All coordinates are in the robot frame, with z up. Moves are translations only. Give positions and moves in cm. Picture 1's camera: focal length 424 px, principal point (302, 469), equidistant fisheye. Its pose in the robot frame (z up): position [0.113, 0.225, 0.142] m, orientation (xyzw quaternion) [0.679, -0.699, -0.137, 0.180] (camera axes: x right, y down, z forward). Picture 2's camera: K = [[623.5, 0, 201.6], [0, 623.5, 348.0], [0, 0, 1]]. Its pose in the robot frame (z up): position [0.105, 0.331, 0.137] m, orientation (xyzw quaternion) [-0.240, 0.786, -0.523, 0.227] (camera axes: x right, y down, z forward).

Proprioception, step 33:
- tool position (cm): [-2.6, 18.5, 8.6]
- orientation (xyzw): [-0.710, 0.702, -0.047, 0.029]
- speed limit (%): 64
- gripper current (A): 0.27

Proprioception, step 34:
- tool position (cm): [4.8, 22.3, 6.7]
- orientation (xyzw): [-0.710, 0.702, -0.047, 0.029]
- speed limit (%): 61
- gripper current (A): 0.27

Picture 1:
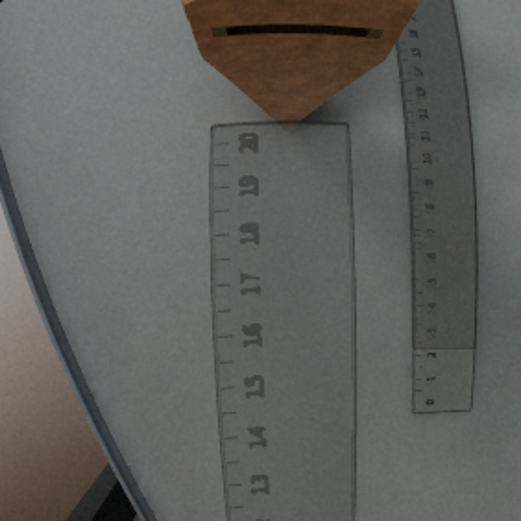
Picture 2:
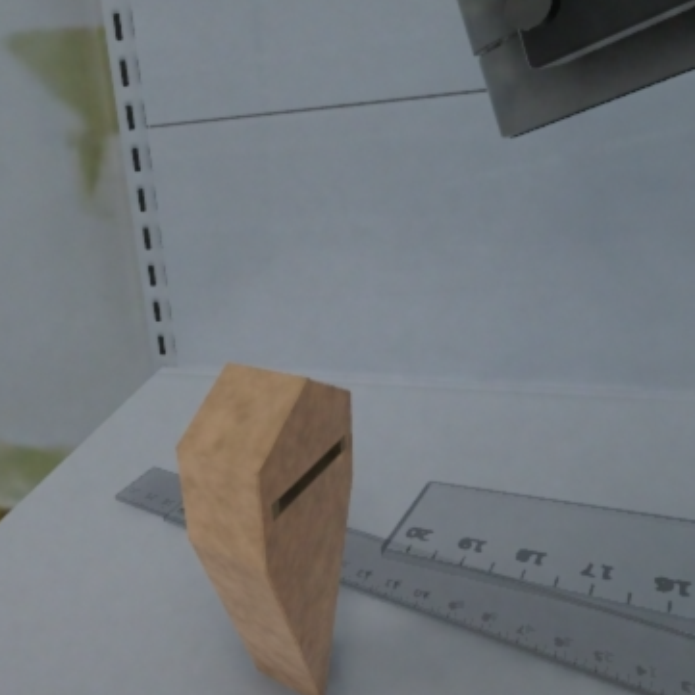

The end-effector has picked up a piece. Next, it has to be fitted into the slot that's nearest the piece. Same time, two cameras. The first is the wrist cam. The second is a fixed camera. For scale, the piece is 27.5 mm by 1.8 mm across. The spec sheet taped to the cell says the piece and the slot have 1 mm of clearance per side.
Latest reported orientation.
[-0.710, 0.702, -0.047, 0.029]
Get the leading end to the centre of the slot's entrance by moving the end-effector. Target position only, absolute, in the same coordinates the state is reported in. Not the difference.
[7.2, 21.9, 6.8]
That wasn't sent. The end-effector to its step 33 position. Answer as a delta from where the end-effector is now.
[-7.4, -3.8, 1.9]
